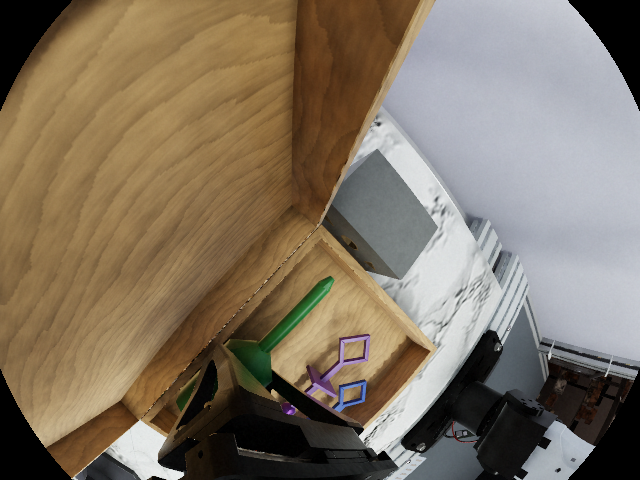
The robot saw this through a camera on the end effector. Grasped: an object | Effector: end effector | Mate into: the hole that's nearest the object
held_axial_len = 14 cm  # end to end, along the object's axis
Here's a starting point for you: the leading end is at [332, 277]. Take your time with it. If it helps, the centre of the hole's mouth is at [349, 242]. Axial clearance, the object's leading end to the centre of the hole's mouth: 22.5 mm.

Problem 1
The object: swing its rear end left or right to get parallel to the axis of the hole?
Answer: Right
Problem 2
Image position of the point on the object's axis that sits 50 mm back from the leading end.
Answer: [276, 335]
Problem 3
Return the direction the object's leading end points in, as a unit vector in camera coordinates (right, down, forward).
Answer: [0.69, -0.72, 0.11]
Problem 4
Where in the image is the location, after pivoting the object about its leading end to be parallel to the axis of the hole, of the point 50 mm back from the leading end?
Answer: [276, 338]
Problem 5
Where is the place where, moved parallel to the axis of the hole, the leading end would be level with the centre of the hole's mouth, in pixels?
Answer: [356, 250]
